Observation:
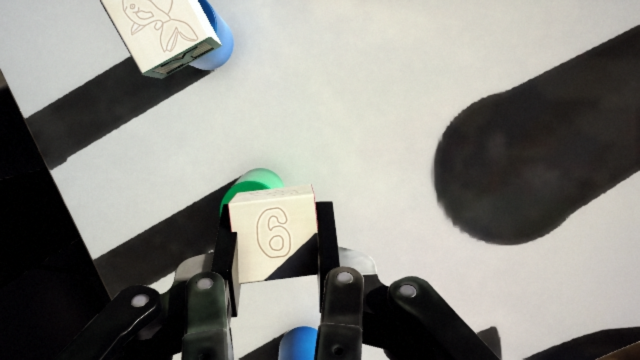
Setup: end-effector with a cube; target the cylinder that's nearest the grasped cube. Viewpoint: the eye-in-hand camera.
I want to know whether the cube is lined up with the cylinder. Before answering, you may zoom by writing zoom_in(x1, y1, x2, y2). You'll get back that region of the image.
zoom_in(190, 130, 370, 310)
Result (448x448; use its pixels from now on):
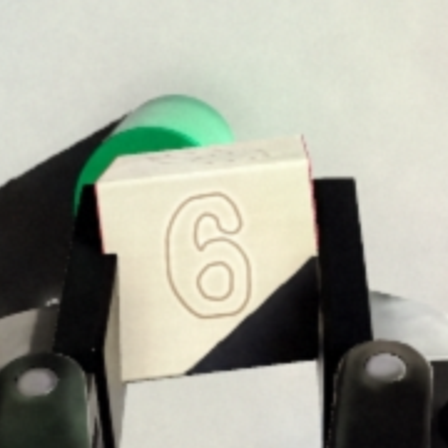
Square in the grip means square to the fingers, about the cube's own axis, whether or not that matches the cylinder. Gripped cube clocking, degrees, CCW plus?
+5°
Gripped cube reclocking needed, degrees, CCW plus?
-5°
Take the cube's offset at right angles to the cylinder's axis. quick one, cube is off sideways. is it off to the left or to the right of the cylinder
to the right
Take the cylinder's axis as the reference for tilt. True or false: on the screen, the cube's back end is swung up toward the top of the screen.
True
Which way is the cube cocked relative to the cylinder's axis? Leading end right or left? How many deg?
1 degree left
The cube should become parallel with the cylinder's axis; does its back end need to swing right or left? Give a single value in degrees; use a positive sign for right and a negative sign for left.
-1
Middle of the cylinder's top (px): [149, 206]
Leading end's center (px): [219, 232]
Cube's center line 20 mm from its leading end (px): [215, 258]
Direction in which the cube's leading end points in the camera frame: [-0.05, -0.11, 0.99]
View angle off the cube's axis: 11 degrees
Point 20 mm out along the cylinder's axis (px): [138, 231]
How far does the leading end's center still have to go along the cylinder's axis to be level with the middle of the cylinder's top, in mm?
Can't tell exactly from nearly end-on: probably 8 to 32 mm. A side view would help.
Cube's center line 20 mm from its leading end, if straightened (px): [214, 262]
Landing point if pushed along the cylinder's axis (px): [225, 205]
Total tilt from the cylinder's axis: 2 degrees
